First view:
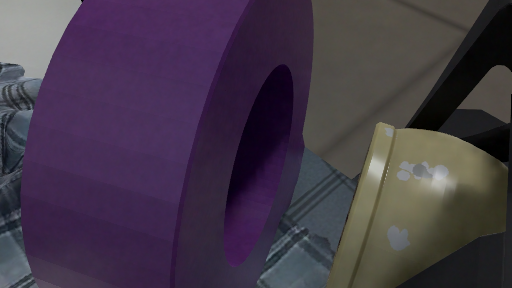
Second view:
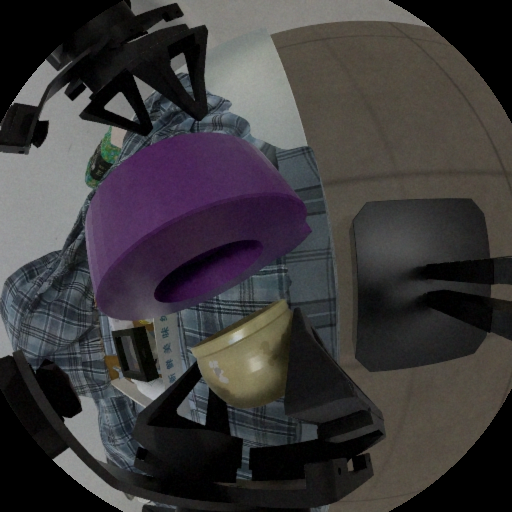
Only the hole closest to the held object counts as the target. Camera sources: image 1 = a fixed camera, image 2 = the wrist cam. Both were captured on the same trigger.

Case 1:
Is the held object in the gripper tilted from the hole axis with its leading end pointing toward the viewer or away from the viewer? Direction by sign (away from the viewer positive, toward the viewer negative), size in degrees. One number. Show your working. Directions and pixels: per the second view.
If it were straight, the held object would be seen about 89° from end-on
It's seen about 93° from end-on
Its tail end leans 93 - 89 = 4° away from the viewer, so its leading end points toward the viewer
=> -4
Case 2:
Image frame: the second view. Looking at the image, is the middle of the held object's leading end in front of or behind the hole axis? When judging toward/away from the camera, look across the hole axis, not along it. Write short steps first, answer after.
The second view: leading end at (237, 323), hole at (211, 275)
The first view: leading end at (348, 212), hole at (263, 165)
Let g be the gap along the axis, d the offset away from the second view's camera, and s the offset to the right in the second view
s ≈ 0.5 mm
In the second view it looks 36.2 mm out along the axis: 0.96 g + 0.29 d = 36.2
In the first view it looks 9.1 mm across the axis (down is positive): 0.94 d - 0.35 s = 9.1
Solving: g = 34.7 mm, d = 9.9 mm
=> behind
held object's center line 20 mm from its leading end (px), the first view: (402, 230)
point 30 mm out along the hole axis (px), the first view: (341, 185)
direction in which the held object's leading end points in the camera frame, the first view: [-0.93, -0.29, 0.22]
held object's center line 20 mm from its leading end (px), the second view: (251, 349)
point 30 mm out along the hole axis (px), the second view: (232, 317)
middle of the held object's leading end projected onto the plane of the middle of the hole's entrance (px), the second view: (213, 279)
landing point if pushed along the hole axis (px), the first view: (260, 189)
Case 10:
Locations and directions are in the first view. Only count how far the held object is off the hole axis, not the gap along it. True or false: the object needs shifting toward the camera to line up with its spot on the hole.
True
